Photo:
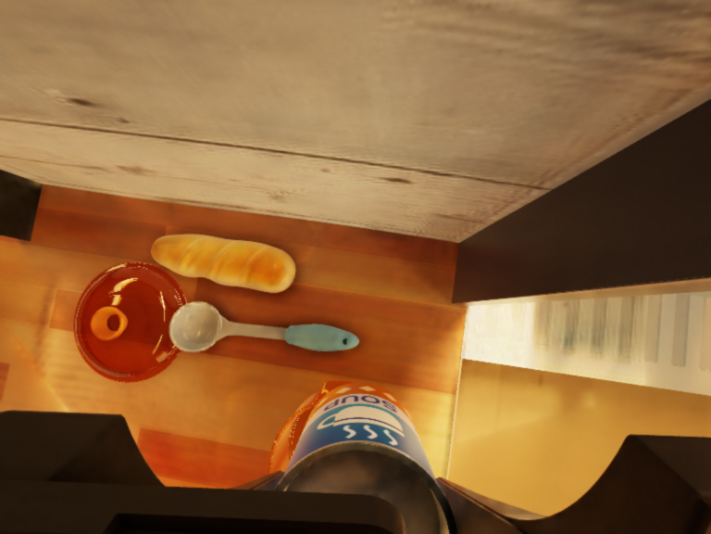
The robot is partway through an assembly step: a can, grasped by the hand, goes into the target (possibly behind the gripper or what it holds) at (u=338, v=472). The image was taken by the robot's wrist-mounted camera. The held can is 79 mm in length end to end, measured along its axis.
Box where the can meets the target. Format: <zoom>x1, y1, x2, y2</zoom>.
<zoom>170, 194, 510, 534</zoom>
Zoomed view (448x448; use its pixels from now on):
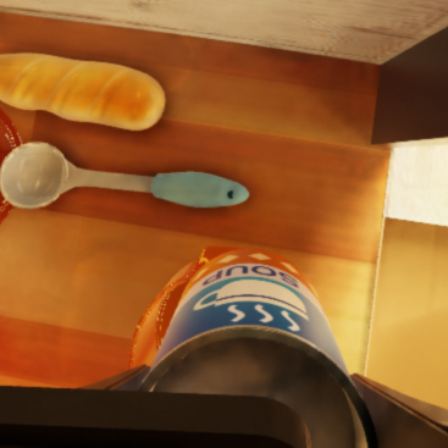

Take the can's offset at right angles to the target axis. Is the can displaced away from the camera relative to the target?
No

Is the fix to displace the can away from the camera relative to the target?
Yes

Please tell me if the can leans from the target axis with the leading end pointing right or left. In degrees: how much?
Left, 1.2°

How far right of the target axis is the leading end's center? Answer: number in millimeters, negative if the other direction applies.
10.1

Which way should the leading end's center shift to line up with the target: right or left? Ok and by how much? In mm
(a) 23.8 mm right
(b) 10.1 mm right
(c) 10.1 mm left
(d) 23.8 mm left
c
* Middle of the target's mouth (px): (221, 367)
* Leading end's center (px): (250, 324)
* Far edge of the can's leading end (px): (240, 401)
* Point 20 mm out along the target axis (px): (216, 395)
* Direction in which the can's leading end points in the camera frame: [0.02, 0.08, 1.00]
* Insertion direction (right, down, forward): [0.04, 0.08, 1.00]
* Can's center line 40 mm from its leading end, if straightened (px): (246, 376)
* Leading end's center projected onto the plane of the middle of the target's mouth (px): (250, 321)
